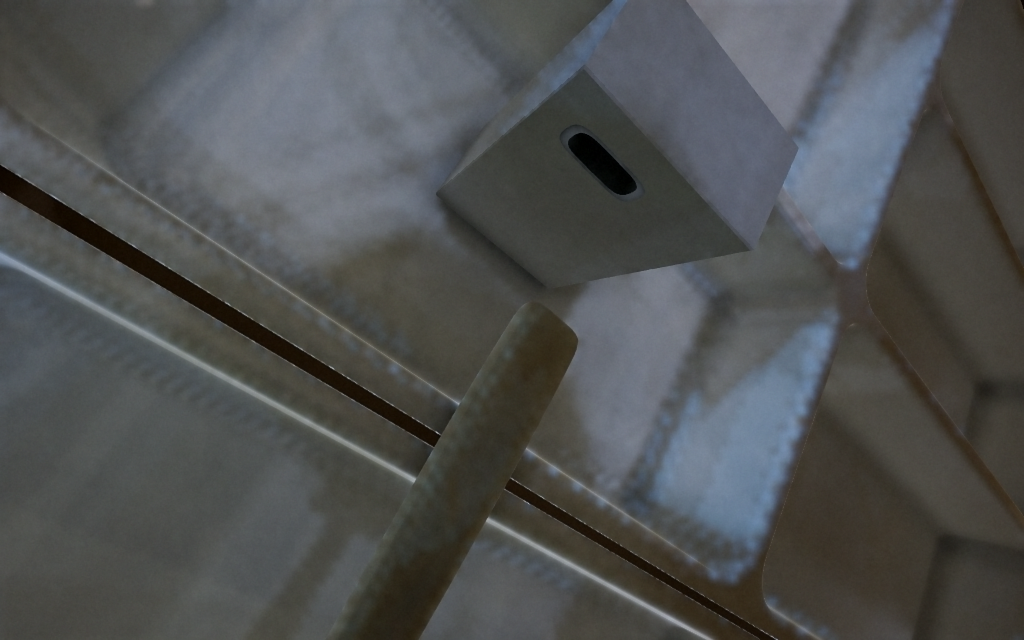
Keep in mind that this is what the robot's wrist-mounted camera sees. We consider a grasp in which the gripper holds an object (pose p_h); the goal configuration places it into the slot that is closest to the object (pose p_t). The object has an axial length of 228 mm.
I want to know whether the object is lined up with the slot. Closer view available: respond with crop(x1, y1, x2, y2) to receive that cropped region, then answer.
crop(300, 10, 930, 640)
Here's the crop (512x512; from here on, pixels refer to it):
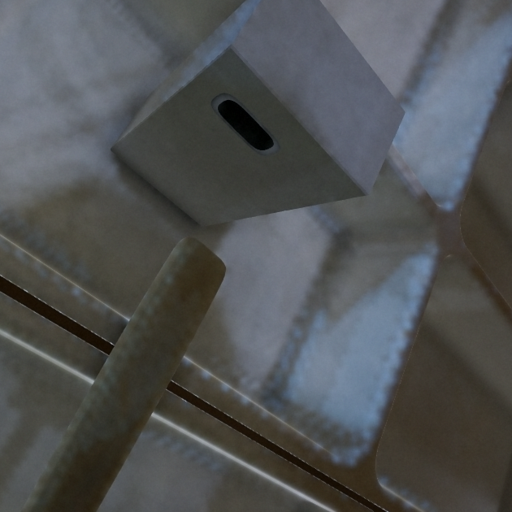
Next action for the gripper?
Swing the object's back end 5.5° further from the camera, pivoting on its leading end. Move the object 7 mm to the left and 6 mm nearer to the camera. Then slide it straight in.
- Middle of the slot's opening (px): [245, 126]
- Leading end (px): [207, 249]
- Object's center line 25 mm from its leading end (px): [155, 339]
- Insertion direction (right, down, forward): [0.49, -0.82, 0.29]
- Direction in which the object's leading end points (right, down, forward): [0.48, -0.79, 0.38]
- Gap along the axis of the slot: 31 mm
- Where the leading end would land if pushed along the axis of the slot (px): [262, 152]
